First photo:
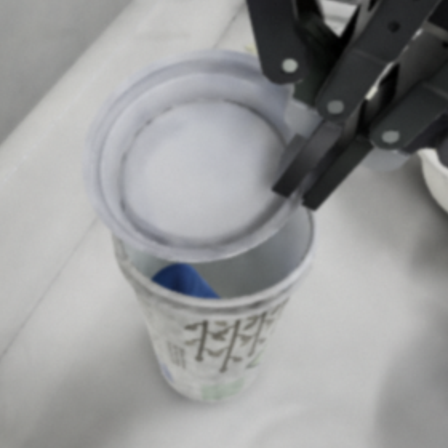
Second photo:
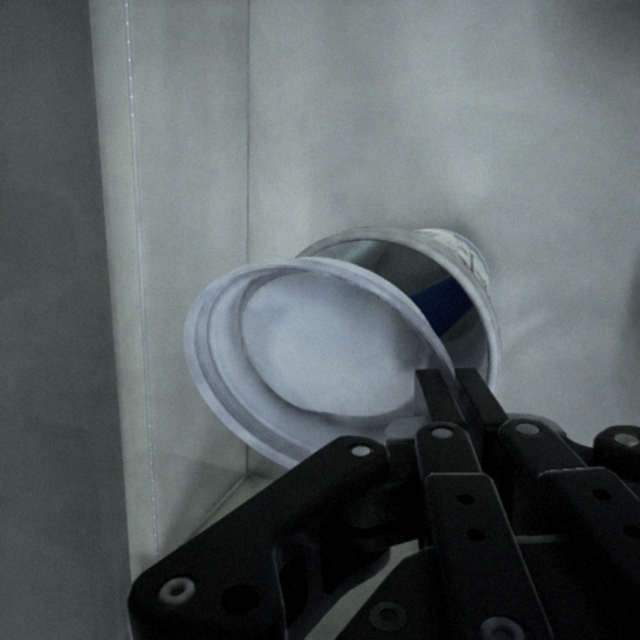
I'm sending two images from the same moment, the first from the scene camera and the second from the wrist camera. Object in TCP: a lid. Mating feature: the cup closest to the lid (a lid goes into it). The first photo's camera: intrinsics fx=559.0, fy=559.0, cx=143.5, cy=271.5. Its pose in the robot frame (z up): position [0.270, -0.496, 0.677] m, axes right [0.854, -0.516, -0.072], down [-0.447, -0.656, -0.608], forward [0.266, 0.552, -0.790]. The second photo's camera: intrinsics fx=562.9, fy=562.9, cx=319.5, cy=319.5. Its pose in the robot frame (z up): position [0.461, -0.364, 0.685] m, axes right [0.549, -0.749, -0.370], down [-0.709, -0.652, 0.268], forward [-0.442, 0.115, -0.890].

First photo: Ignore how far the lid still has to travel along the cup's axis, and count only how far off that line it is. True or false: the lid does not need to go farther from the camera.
True

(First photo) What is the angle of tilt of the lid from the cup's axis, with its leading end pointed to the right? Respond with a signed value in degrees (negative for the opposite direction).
+6

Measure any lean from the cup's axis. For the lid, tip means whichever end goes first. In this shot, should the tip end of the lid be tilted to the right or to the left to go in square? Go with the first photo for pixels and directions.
It should be tilted to the left.

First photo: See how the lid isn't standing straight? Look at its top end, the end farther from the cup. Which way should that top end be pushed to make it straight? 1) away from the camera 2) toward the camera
1

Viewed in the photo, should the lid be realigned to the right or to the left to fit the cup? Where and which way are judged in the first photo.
Right

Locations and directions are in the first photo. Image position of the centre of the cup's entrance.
(213, 218)

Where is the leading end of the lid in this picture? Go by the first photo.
(201, 173)

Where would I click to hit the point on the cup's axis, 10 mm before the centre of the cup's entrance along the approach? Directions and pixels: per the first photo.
(213, 202)

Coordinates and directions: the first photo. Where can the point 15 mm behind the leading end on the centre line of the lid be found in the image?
(197, 155)

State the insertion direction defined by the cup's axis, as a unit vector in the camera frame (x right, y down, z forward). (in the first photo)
[0.07, 0.61, 0.79]

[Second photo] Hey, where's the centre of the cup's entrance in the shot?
(371, 352)

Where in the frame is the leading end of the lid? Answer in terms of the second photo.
(333, 349)

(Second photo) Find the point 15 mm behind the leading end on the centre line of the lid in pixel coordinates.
(318, 379)

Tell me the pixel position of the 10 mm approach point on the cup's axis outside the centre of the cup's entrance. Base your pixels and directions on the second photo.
(362, 361)

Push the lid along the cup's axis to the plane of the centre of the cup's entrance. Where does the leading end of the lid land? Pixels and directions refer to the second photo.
(351, 333)

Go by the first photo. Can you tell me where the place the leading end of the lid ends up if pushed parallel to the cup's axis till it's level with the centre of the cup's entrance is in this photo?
(201, 204)
